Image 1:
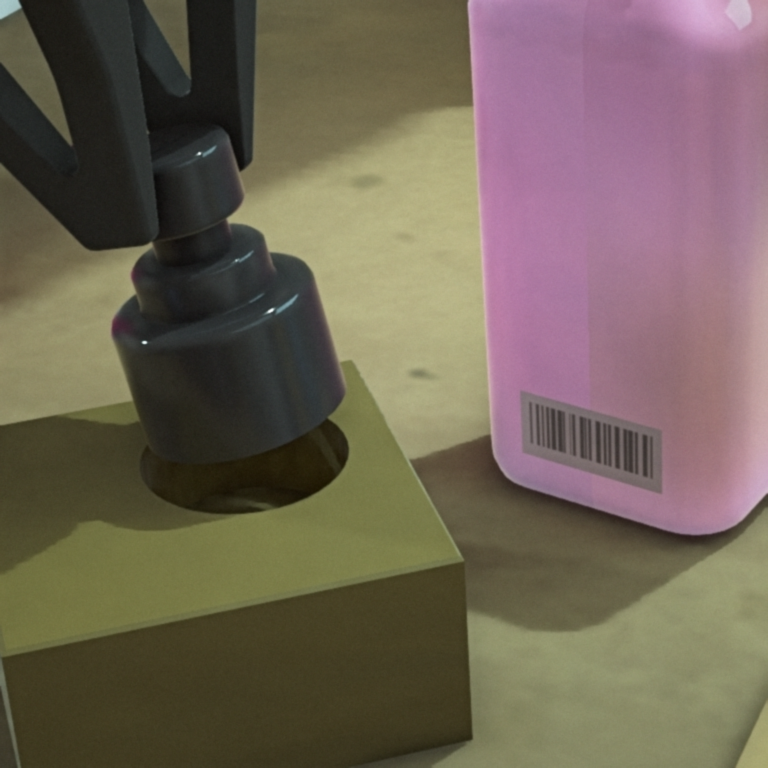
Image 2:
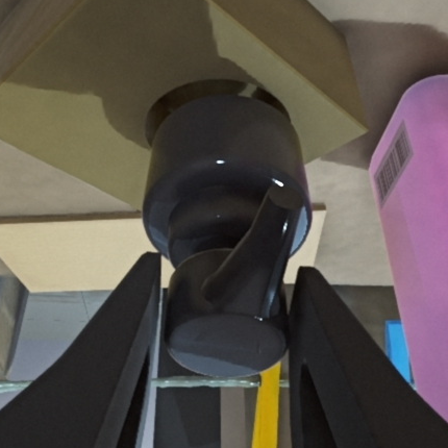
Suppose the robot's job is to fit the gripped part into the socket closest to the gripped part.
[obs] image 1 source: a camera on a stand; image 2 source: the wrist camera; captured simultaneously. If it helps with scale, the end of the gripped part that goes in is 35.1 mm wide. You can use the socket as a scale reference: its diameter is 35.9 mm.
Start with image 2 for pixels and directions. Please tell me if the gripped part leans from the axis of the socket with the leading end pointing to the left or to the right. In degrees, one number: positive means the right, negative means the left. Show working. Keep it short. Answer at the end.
Leading end at (225, 156)
30 mm back along its center line: (226, 256)
If it were straight, that would be at (228, 274)
The difference has a component of 2.2 px to the left
At about 5.1 px/mm, that's 2.2 / 5.1 = 0.4 mm
Its back end leans asin(0.4 / 30) = 1° that way, so its leading end points to the right
So: 1
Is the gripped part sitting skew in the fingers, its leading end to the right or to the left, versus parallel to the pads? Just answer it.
Left
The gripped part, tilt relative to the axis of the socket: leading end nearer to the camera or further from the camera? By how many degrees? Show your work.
Leading end at (225, 156)
30 mm back along its center line: (226, 256)
If it were straight, that would be at (228, 274)
The difference has a component of 15.2 px nearer to the camera
At about 2.38 px/mm, that's 15.2 / 2.38 = 6.4 mm
Its back end leans asin(6.4 / 30) = 12° that way, so its leading end points further from the camera
So: Further, 12°
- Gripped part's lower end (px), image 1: (246, 411)
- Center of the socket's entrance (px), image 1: (244, 456)
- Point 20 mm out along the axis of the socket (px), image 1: (233, 354)
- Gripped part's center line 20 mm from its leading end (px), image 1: (213, 306)
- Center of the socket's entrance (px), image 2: (217, 131)
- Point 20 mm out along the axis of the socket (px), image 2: (218, 200)
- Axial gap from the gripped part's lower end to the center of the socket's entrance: 7.8 mm
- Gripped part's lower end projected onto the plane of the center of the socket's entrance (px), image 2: (225, 131)
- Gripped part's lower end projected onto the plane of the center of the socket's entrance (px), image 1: (250, 450)
